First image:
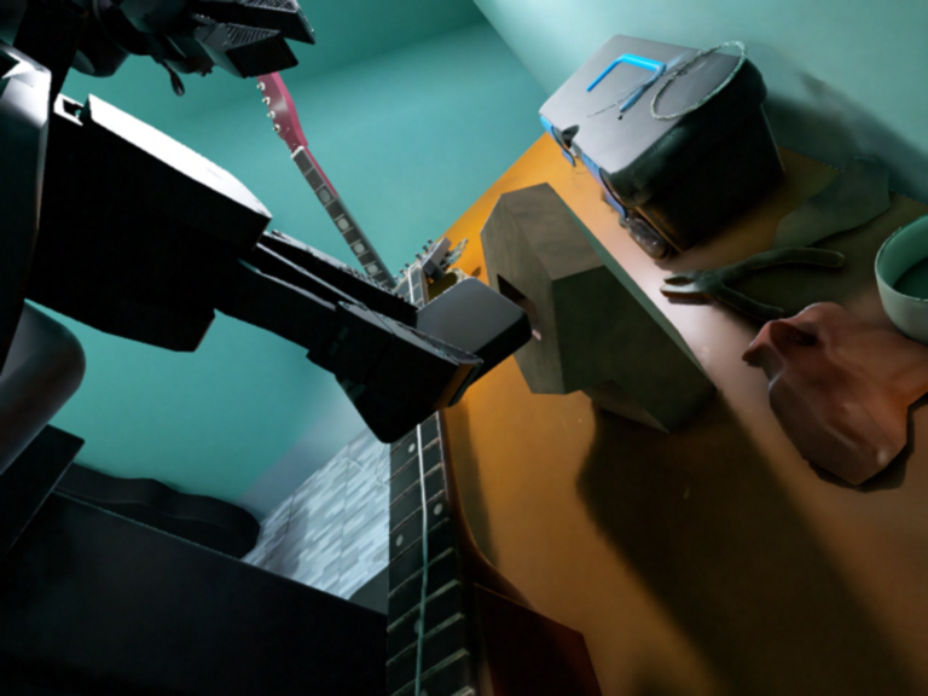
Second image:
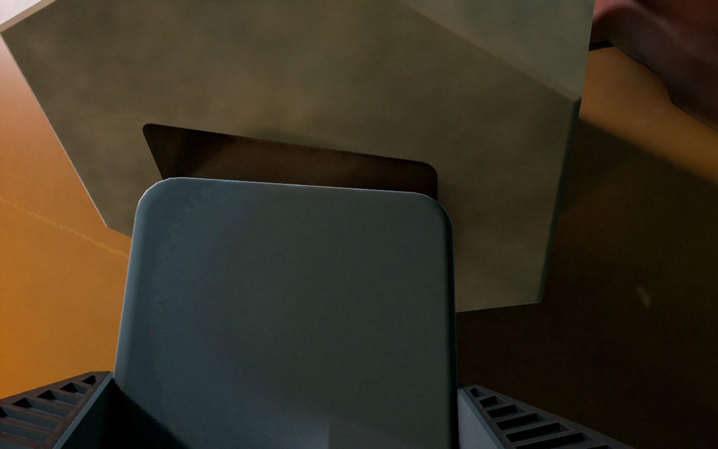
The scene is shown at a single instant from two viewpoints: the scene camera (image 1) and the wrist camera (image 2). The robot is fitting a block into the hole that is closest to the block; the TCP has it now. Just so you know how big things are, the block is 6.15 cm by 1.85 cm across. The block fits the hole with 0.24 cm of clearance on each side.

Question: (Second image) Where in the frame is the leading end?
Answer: (297, 199)
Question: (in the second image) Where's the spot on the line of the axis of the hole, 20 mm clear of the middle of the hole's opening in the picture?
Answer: (260, 250)
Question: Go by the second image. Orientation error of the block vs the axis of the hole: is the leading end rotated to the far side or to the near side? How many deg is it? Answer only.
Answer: 9.1° to the near side
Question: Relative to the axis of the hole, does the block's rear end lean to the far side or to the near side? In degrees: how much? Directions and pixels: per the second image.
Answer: 9.1° to the far side
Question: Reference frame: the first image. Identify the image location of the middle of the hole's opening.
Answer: (516, 304)
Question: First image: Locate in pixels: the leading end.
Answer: (502, 302)
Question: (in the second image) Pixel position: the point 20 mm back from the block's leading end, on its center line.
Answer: (293, 292)
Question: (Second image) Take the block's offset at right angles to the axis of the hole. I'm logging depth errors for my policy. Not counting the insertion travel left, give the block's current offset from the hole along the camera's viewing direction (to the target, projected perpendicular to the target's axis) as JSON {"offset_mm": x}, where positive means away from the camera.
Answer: {"offset_mm": -8.5}
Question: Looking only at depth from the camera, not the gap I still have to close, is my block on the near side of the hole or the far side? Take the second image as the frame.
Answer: It's on the near side.
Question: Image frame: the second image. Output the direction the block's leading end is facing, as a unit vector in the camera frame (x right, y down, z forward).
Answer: [0.02, -0.92, 0.39]
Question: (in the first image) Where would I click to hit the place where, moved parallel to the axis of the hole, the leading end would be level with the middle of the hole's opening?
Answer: (519, 297)
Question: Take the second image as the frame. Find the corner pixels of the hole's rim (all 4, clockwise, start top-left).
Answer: (138, 121), (437, 164), (437, 233), (167, 189)
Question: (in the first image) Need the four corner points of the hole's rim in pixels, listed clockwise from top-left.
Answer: (496, 272), (536, 304), (541, 341), (501, 303)
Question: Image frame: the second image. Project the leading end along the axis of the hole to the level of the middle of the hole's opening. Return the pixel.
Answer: (312, 161)
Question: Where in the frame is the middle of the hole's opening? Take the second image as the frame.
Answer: (289, 178)
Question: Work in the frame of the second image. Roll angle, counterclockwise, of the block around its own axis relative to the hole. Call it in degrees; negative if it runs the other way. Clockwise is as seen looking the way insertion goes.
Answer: -13.0
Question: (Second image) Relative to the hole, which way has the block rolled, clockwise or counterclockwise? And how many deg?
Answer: 13.0° clockwise
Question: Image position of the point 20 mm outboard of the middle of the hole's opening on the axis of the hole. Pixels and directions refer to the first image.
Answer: (486, 313)
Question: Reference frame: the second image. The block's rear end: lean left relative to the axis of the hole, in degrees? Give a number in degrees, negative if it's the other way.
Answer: -16.5
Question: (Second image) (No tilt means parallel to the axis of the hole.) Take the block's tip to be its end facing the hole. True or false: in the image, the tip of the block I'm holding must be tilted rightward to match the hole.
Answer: True
